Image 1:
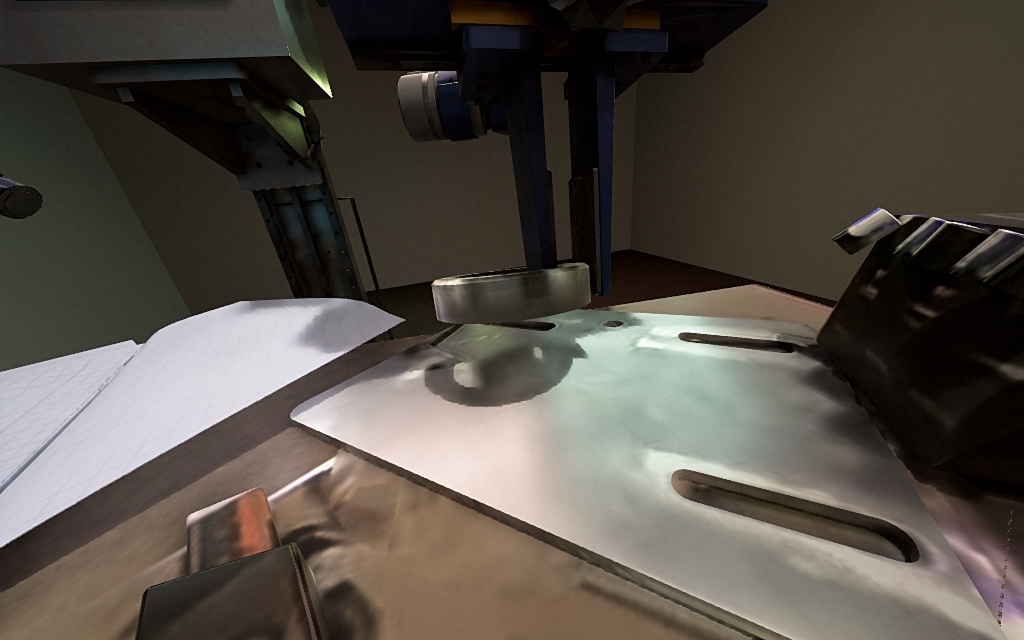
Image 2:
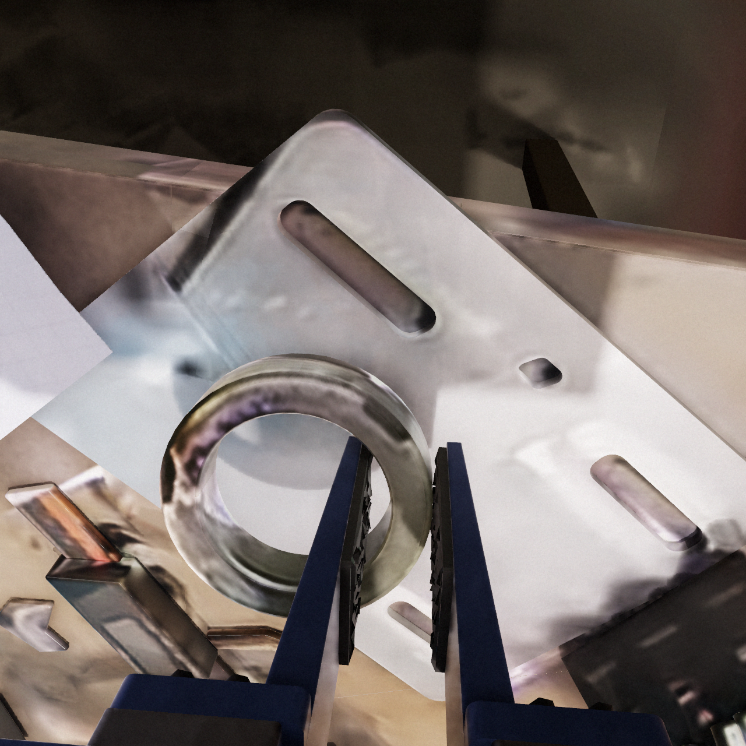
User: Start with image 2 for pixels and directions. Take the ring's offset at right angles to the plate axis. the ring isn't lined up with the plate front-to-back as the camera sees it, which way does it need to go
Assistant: back, away from the camera

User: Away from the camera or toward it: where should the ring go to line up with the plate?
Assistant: Away from it

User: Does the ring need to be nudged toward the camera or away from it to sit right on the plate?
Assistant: Away from it

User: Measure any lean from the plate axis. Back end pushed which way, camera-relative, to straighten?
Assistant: Away from the camera.

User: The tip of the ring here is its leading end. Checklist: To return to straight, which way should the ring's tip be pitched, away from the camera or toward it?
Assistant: The tip should be pitched 11.7° toward the camera.

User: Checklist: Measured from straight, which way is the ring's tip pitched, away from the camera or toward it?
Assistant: The tip is pitched 11.7° away from the camera.

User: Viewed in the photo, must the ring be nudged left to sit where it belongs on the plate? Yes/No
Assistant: No
